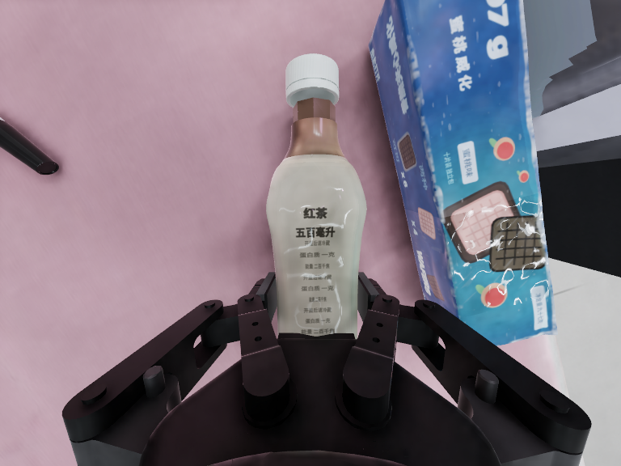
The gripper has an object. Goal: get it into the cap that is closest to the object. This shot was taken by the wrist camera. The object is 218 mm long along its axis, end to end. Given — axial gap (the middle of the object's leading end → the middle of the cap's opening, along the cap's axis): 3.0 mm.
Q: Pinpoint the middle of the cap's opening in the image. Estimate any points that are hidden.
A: [312, 100]
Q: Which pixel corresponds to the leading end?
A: [314, 107]
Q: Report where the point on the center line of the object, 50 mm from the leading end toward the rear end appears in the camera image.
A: [314, 191]
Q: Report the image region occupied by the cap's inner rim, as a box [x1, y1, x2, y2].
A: [289, 88, 335, 110]
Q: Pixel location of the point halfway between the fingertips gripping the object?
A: [316, 285]
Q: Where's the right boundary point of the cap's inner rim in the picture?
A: [335, 99]
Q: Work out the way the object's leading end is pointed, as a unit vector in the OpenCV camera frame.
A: [-0.01, -0.99, -0.16]
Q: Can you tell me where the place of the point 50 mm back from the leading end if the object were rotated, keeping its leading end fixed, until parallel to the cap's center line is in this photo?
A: [315, 191]
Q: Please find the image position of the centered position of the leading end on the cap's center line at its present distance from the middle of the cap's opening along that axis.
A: [312, 106]
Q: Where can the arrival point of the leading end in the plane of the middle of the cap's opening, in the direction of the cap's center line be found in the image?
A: [313, 102]
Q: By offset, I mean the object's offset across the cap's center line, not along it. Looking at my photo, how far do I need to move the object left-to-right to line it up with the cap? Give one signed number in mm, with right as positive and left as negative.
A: -0.9 mm
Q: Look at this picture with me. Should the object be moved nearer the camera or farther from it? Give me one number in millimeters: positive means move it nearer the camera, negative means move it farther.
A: +2.1 mm
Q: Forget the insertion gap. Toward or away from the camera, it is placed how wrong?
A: Too far away from the camera
